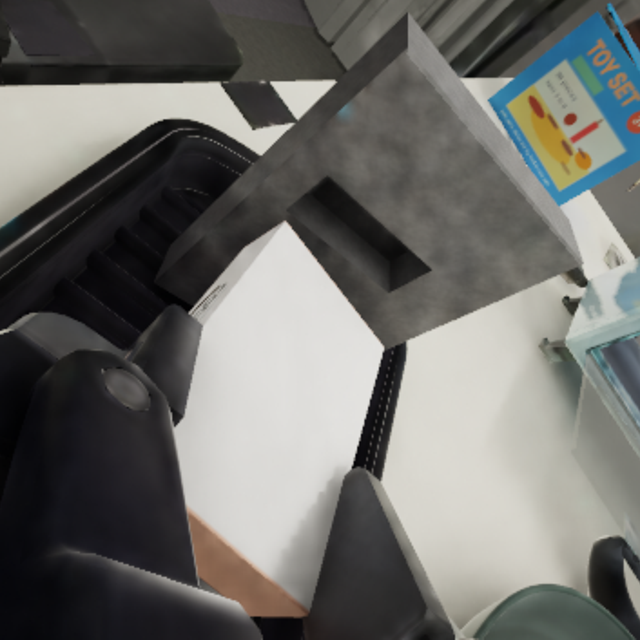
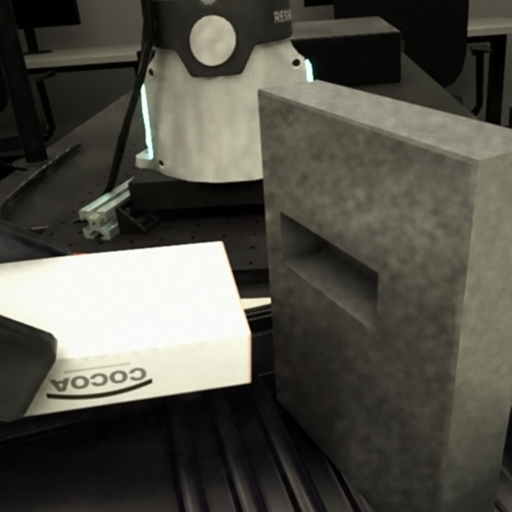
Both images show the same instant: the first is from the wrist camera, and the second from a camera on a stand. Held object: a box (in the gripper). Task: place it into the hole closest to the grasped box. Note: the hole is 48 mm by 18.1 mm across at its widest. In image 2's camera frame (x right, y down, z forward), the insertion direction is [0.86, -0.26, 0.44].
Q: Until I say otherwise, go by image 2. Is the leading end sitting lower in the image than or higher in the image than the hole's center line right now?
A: Lower
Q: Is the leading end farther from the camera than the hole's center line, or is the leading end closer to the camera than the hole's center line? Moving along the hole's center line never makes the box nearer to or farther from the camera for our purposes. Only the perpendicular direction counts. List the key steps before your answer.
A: Image 2: leading end at x=235, y=305, hole at x=323, y=266
Image 1: leading end at x=315, y=298, hole at x=361, y=241
Let g be the gap along the axis, d the offset away from image 2's camera, and s the offset downward in image 2
s ≈ 2.5 mm
In image 2 it looks 27.0 mm out along the axis: 0.87 g + 0.48 d = 27.0
In image 1 it looks -11.5 mm across the axis (right is positive): -0.98 d - 0.19 s = -11.5
Solving: g = 24.8 mm, d = 11.2 mm
Answer: Farther
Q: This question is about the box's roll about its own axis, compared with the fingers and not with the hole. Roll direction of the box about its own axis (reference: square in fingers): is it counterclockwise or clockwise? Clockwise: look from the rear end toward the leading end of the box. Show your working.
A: Across its leading end, its midline runs from x=235, y=281 to x=236, y=328
Square in the fingers, that would run from x=234, y=279 to x=236, y=330
So it's rolled about 6° clockwise
Answer: Clockwise
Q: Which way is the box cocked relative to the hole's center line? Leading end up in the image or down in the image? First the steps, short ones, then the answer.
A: Leading end at x=235, y=305
50 mm back along its center line: x=47, y=328
If it were straight, that would be at x=51, y=367
The difference has a component of 39.4 px up in the image
At about 3.93 px/mm, that's 39.4 / 3.93 = 10.0 mm
Its rear end leans asin(10.0 / 50) = 12° that way, so its leading end points down in the image
Answer: Down
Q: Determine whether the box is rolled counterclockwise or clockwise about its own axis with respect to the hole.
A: Clockwise
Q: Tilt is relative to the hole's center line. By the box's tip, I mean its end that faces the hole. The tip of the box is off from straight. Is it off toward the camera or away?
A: toward
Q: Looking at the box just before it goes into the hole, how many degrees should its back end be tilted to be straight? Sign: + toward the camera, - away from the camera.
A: +12°
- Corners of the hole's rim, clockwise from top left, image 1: x=285, y=210, x=327, y=175, x=432, y=270, x=388, y=293
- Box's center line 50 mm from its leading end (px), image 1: x=245, y=436
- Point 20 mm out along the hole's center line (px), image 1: x=357, y=288
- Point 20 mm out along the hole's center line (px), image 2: x=261, y=287
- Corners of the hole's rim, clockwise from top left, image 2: x=280, y=210, x=378, y=272, x=376, y=333, x=282, y=262
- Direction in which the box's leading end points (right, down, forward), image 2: [0.97, -0.10, 0.22]
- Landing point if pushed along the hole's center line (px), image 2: x=309, y=280
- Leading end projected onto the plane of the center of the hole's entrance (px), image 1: x=325, y=239
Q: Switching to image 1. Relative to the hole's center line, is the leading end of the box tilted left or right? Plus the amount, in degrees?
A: Right, 10°
